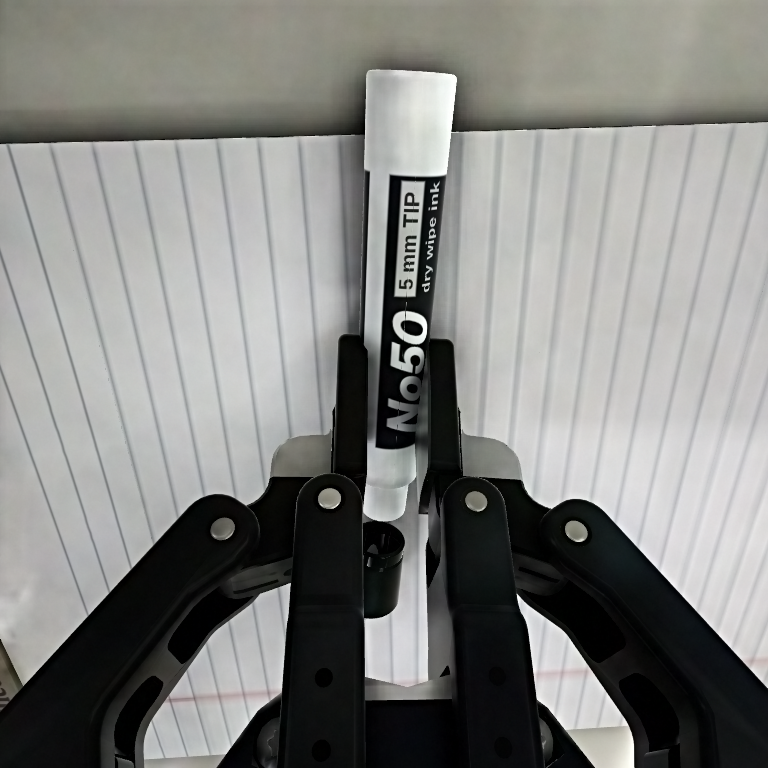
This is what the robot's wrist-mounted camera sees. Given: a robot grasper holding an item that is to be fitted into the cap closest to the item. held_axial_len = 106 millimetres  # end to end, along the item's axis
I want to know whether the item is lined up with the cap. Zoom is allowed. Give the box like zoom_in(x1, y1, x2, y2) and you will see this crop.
zoom_in(240, 380, 460, 600)
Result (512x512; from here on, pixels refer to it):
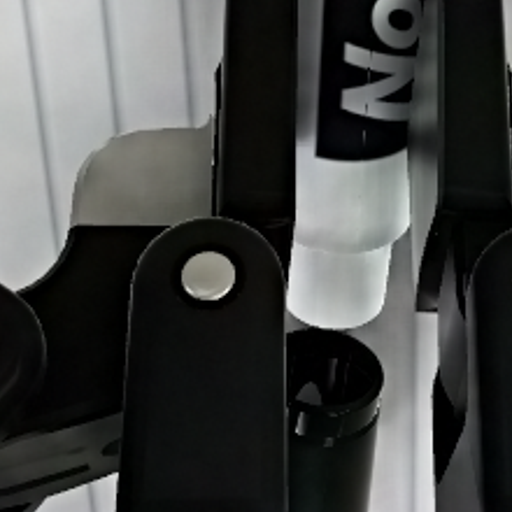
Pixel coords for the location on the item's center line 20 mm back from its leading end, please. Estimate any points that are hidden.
(342, 153)
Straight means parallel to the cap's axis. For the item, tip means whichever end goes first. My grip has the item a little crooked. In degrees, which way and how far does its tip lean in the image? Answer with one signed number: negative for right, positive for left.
-4°
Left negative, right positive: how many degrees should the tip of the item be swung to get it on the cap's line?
-4°
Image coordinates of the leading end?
(333, 295)
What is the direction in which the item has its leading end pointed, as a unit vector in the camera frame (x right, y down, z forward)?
[-0.05, 0.89, 0.45]
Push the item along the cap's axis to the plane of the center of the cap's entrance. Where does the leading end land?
(322, 365)
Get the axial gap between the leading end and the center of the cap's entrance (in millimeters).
10.9
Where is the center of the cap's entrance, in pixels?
(322, 368)
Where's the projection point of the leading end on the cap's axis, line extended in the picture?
(333, 297)
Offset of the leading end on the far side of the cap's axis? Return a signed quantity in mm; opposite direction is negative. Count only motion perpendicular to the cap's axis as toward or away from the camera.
0.4
